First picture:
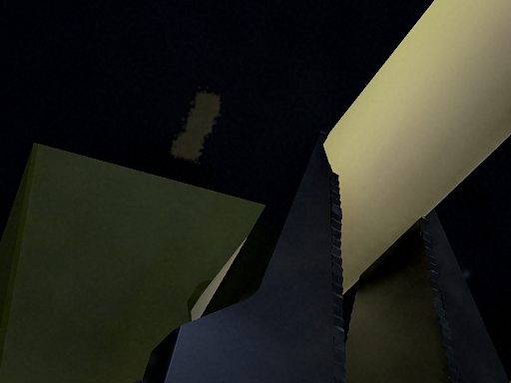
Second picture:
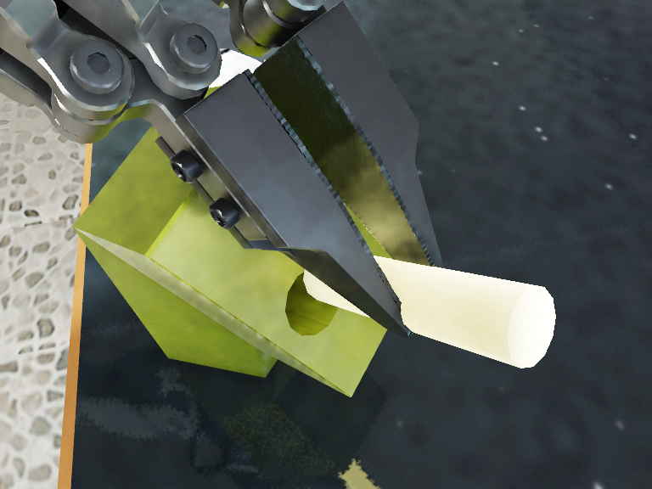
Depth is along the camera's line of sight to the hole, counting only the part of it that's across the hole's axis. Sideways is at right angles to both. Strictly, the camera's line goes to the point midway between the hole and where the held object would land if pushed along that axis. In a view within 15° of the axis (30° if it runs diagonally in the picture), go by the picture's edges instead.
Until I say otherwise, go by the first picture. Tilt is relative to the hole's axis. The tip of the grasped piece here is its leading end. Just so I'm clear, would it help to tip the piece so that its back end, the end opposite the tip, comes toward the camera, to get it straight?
No
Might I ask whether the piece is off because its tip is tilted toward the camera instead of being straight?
No
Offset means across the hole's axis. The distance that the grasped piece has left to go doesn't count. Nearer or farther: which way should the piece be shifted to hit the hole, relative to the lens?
Farther
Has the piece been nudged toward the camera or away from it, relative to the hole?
Toward it
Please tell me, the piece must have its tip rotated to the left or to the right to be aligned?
To the right.
